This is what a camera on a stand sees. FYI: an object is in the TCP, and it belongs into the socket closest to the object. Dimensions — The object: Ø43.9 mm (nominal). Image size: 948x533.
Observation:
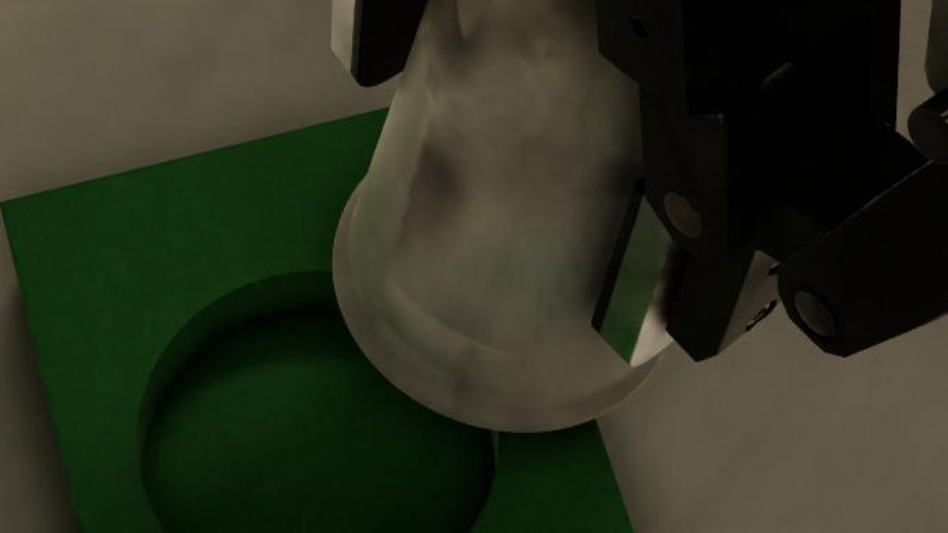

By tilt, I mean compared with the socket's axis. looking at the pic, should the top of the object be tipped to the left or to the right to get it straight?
left

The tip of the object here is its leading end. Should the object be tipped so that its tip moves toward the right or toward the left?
Its tip should move toward the right.

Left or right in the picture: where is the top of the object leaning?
Right

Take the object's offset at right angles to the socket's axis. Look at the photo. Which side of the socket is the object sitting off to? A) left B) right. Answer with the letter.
B

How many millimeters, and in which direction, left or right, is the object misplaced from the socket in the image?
22.9 mm, right

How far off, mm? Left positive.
-22.9 mm

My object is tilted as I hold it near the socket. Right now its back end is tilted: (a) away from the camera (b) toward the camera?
a

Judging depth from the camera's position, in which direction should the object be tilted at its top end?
Toward the camera's position

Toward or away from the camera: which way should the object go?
Toward the camera

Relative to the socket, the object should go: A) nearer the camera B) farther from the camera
A

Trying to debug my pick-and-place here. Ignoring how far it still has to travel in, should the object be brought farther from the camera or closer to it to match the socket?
Closer
